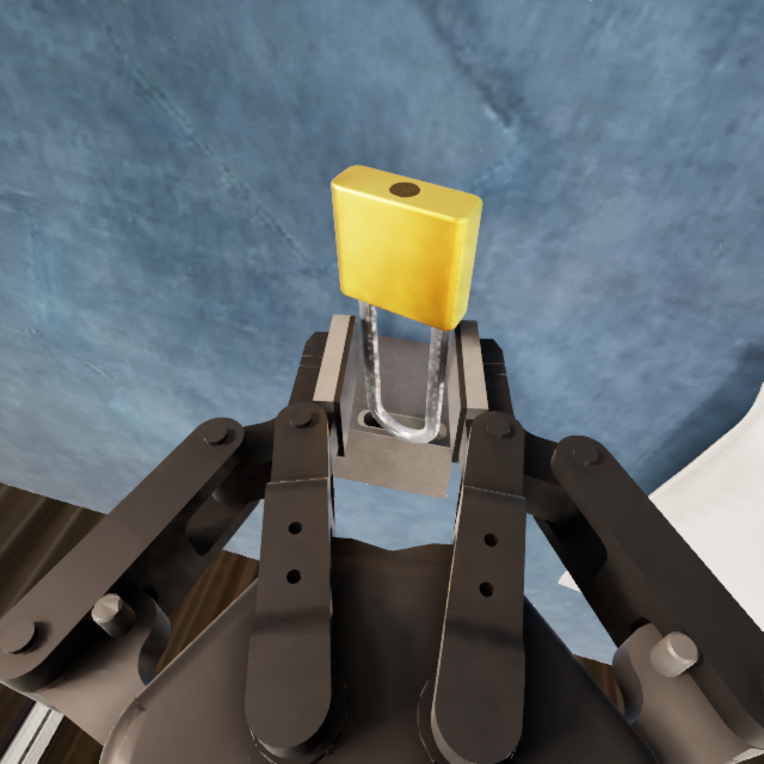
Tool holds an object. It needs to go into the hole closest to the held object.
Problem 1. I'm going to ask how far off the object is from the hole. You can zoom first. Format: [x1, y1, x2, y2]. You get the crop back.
[190, 210, 560, 580]
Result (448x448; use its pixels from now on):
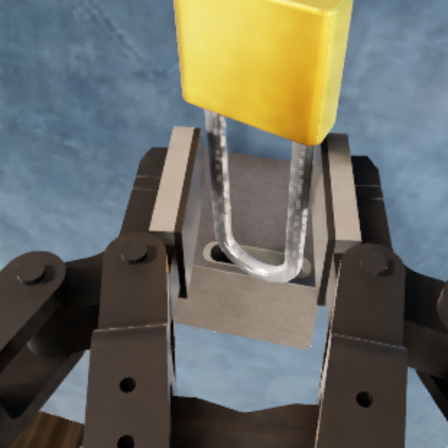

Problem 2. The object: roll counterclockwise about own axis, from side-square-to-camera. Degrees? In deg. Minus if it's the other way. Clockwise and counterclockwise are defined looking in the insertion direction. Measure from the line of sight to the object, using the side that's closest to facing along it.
-27

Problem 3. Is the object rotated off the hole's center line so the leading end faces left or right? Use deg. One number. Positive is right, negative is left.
1

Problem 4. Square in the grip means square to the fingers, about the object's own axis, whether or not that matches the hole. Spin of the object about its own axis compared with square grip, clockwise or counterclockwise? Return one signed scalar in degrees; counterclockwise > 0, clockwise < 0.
-26

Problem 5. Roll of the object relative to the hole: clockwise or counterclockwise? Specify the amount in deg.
17° clockwise

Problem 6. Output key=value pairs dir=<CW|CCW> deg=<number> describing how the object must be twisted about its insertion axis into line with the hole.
dir=CCW deg=17

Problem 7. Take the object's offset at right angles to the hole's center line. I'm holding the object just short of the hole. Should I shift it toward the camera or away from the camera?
I should shift it away from the camera.

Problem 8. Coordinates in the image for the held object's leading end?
(257, 273)

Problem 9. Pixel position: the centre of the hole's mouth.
(256, 258)

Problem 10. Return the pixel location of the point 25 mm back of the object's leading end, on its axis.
(258, 222)

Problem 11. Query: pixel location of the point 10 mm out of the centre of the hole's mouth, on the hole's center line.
(257, 239)

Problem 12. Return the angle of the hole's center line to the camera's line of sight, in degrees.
37

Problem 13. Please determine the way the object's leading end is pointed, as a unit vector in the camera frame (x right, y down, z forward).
[0.01, 0.66, 0.75]

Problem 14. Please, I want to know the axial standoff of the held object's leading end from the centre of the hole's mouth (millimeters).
2.3

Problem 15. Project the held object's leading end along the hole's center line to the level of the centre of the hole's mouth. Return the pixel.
(256, 278)
